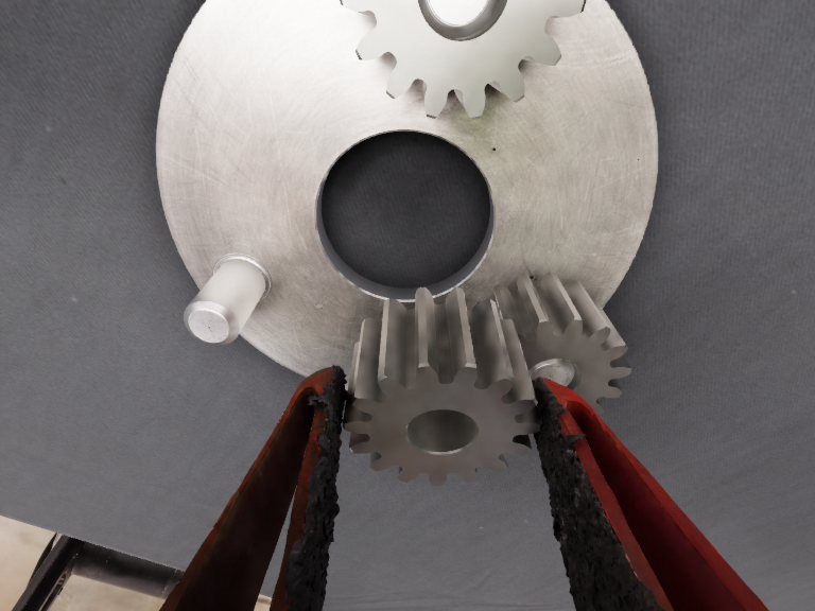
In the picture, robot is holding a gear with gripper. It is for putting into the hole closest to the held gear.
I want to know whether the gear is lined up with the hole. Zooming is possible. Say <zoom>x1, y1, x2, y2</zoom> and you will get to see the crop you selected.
<zoom>170, 20, 650, 500</zoom>
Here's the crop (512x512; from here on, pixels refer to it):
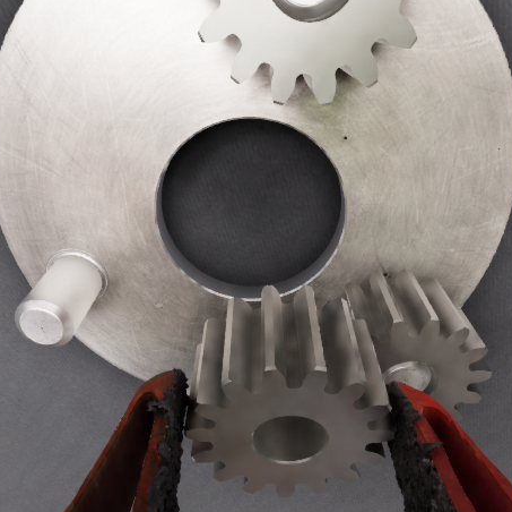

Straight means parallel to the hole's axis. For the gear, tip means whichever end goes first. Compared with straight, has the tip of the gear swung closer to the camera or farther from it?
closer

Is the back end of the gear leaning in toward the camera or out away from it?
away

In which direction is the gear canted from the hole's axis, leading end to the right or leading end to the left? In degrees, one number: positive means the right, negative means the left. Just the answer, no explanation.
-1

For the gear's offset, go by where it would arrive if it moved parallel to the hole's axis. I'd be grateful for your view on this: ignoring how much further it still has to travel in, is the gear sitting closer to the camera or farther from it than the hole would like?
farther

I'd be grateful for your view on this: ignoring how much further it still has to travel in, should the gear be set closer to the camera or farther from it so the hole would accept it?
closer

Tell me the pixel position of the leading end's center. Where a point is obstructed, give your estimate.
(283, 354)

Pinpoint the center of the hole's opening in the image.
(250, 219)

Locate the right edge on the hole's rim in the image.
(345, 217)

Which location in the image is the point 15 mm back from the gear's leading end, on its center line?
(287, 401)

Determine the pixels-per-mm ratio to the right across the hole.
3.7

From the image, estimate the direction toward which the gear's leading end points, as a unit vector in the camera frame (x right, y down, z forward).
[0.01, -0.61, 0.79]

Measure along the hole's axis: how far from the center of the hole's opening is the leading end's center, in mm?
27.5 mm

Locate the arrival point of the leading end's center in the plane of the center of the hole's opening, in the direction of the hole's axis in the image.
(280, 295)

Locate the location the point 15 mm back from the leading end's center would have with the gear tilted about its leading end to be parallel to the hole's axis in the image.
(286, 397)
